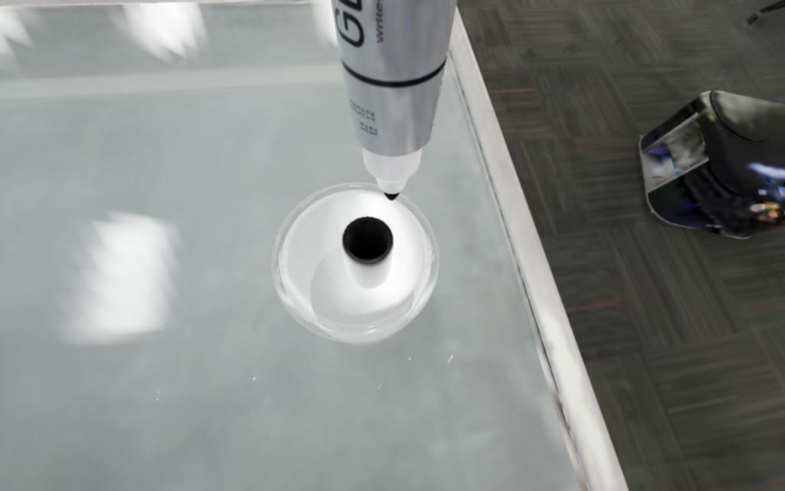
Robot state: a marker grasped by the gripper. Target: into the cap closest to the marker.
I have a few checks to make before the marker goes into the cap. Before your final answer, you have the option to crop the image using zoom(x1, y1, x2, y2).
zoom(320, 110, 490, 280)
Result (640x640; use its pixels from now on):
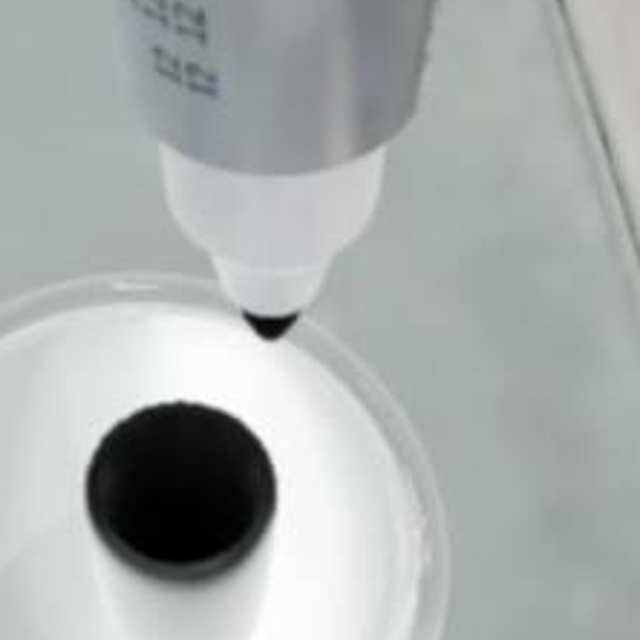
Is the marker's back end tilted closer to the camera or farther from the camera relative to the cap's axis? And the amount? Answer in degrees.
5.4 degrees farther
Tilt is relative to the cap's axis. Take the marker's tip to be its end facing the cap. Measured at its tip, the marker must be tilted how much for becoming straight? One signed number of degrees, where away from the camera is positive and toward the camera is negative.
+5.4°
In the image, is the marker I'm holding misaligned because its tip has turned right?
Yes
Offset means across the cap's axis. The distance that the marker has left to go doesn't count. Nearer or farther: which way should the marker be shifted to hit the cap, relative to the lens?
Nearer
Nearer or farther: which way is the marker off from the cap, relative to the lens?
Farther
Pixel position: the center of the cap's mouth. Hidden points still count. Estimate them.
[181, 486]
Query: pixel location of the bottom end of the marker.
[270, 333]
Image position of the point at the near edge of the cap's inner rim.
[175, 564]
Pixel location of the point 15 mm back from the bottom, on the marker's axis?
[272, 186]
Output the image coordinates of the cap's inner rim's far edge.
[186, 411]
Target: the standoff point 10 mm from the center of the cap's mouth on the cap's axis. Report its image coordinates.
[179, 438]
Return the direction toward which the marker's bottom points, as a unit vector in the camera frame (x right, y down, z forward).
[-0.01, 0.42, 0.91]
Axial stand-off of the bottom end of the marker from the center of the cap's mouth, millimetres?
14.1 mm
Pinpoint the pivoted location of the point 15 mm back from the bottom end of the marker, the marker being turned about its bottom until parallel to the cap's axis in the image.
[288, 206]
